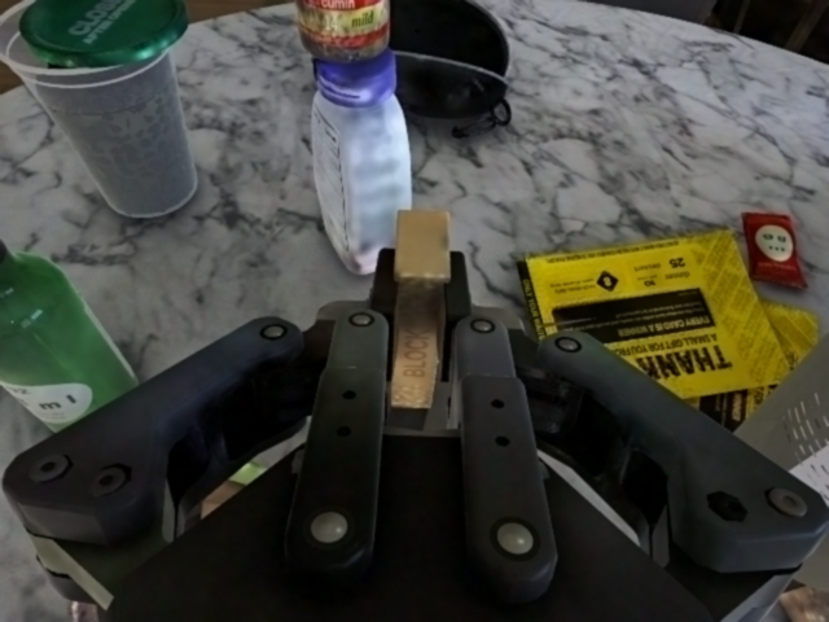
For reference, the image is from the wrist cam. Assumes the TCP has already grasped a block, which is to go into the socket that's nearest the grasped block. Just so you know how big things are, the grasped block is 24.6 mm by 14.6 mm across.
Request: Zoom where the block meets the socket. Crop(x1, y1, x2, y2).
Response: crop(220, 180, 650, 610)
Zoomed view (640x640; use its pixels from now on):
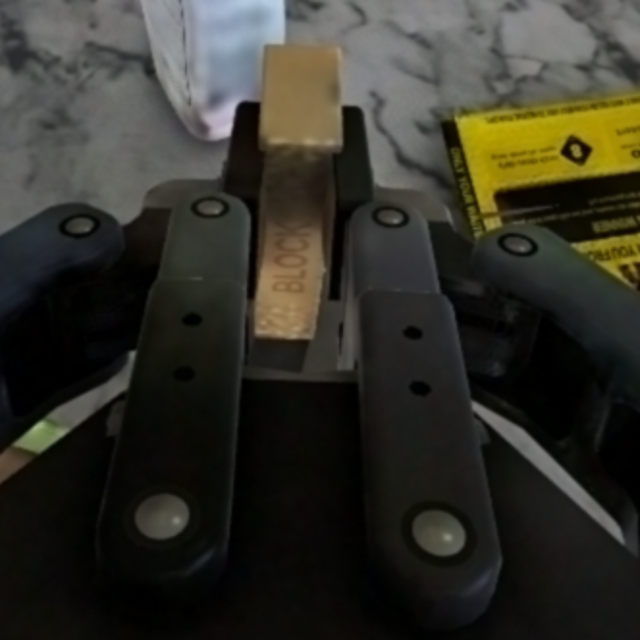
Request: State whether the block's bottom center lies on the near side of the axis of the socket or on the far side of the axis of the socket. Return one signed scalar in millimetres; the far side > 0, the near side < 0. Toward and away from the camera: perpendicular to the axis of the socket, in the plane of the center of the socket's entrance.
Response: -14
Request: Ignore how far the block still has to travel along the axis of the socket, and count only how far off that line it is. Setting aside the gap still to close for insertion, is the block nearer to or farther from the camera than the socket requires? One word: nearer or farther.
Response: nearer
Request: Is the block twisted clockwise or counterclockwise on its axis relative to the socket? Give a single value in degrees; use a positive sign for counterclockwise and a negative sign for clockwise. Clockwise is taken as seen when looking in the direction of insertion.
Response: +13
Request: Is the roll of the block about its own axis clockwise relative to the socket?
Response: No
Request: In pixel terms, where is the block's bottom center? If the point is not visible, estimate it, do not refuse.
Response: (285, 295)
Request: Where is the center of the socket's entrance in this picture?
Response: (278, 326)
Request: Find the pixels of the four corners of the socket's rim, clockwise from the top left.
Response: (259, 276), (322, 291), (299, 379), (232, 362)
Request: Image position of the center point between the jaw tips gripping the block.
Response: (297, 147)
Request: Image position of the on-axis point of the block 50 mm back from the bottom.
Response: (294, 176)
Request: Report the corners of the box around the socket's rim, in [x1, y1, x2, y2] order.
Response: [232, 276, 322, 379]
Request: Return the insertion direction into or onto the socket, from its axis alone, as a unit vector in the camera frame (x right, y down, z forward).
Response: [-0.05, 0.59, 0.81]
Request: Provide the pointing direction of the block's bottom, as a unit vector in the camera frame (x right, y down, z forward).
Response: [-0.04, 0.59, 0.81]
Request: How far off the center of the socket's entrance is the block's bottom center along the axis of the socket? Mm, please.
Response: 44 mm
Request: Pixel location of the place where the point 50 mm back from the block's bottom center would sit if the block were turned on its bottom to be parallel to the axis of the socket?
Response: (295, 175)
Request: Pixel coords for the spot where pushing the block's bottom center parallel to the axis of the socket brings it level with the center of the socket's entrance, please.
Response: (278, 368)
